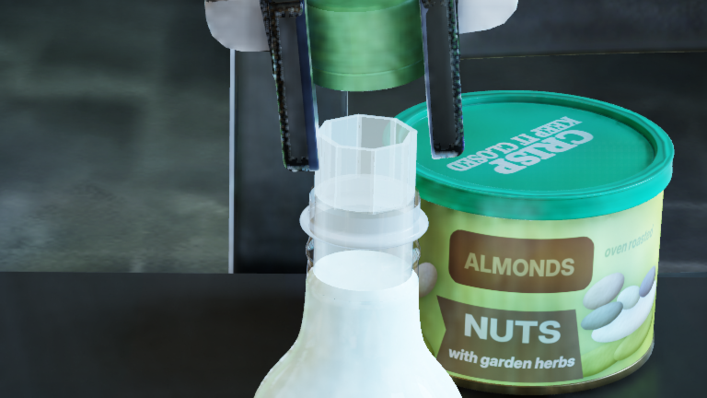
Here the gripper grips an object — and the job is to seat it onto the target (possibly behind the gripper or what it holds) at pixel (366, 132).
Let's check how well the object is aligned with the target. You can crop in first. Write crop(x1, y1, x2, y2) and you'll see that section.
crop(260, 0, 510, 250)
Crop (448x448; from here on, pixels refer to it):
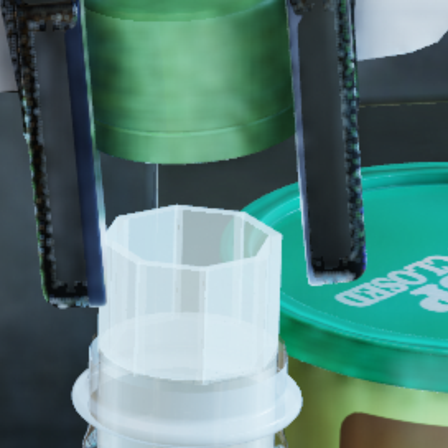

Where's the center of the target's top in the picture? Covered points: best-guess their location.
(191, 237)

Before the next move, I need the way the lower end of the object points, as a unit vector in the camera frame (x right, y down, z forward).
[0.07, 0.91, 0.40]

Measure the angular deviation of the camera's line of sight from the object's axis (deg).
68.9 degrees

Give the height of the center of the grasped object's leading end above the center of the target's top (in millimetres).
12.5 mm

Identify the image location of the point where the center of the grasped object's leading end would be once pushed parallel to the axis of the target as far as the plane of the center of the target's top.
(190, 225)

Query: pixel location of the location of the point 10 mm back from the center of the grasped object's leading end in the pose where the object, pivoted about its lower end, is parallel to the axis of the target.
(196, 38)

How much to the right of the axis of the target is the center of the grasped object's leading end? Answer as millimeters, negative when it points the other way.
-0.1

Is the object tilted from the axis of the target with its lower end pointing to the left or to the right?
Right

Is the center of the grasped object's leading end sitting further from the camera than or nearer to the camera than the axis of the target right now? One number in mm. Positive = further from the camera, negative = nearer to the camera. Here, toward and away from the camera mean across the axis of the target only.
3.9
